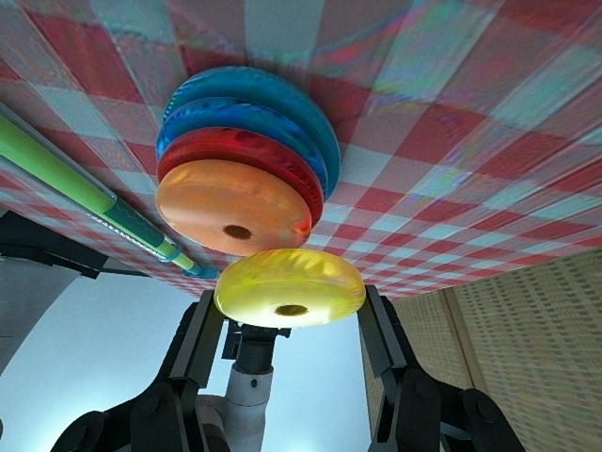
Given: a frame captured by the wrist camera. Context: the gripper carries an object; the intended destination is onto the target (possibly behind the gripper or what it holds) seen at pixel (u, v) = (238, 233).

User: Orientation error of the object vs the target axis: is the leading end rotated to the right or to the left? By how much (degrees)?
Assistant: 3 degrees left
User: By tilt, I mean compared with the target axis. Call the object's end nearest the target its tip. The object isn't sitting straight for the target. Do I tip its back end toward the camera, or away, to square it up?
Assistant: Away
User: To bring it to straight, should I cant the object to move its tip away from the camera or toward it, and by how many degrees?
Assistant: Tip toward the camera, 12°
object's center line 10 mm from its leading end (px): (291, 302)
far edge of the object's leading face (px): (281, 306)
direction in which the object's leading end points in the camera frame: [-0.04, -0.74, 0.67]
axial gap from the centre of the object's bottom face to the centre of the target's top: 26 mm
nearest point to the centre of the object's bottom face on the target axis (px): (226, 275)
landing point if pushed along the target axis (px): (295, 243)
